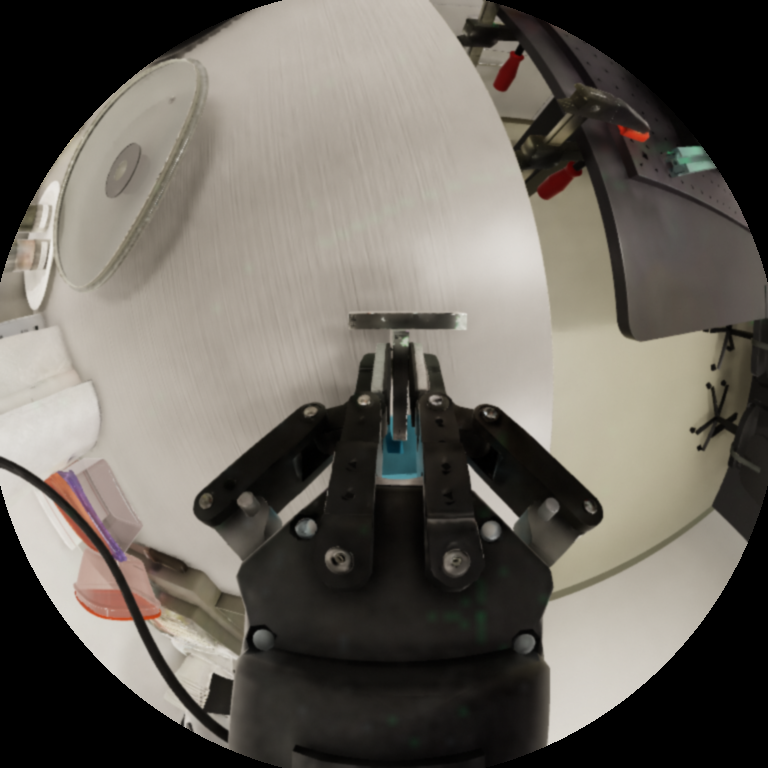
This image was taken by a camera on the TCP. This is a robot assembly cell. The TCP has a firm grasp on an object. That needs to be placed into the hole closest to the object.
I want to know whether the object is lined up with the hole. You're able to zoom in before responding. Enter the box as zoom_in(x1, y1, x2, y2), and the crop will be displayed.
zoom_in(330, 310, 490, 470)
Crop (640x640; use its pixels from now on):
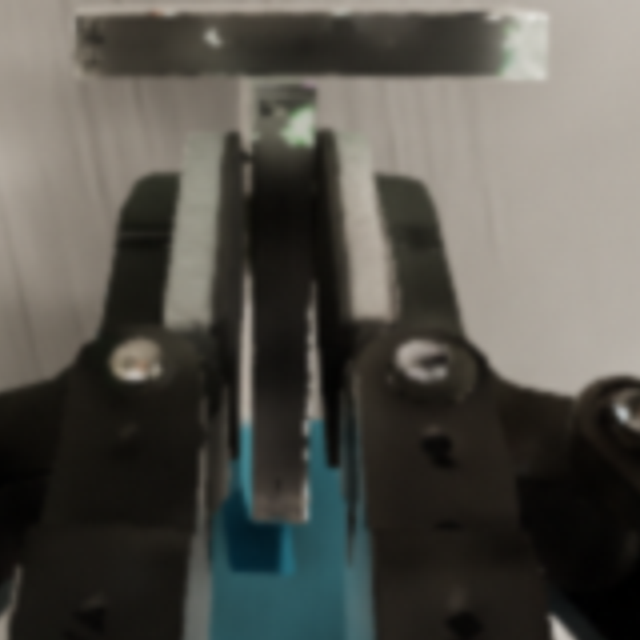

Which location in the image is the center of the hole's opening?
[256, 531]

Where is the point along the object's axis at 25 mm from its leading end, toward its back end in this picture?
[275, 333]

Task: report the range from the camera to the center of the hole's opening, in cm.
16.0 cm

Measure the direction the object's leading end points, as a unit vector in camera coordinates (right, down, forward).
[0.01, 0.95, 0.31]

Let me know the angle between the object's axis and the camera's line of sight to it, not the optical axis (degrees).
61.1

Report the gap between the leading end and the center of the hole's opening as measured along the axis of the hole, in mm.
8

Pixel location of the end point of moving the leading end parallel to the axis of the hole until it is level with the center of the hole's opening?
[272, 532]

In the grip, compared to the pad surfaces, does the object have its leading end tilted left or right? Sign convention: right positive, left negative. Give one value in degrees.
0.2

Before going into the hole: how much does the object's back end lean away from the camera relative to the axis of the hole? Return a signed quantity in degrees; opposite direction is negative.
23.4

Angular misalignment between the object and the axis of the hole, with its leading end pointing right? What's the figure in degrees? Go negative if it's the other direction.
0.6

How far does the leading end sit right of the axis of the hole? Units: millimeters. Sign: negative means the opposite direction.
2
